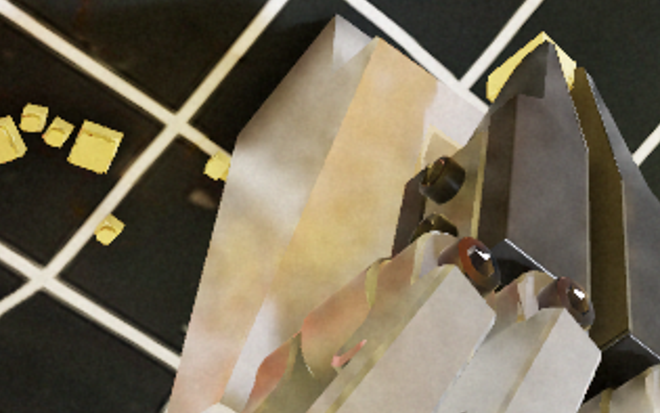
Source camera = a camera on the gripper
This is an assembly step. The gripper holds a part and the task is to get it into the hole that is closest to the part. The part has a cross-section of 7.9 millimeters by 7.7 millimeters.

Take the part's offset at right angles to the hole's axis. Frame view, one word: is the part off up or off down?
up
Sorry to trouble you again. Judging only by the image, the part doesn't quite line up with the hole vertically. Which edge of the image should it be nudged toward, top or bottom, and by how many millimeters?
Bottom, 3 mm
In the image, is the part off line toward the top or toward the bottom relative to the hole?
Toward the top
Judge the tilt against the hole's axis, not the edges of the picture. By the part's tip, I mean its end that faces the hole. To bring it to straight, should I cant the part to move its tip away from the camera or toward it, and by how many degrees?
Tip away from the camera, 18°
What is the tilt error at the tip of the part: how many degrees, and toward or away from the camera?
18° toward the camera
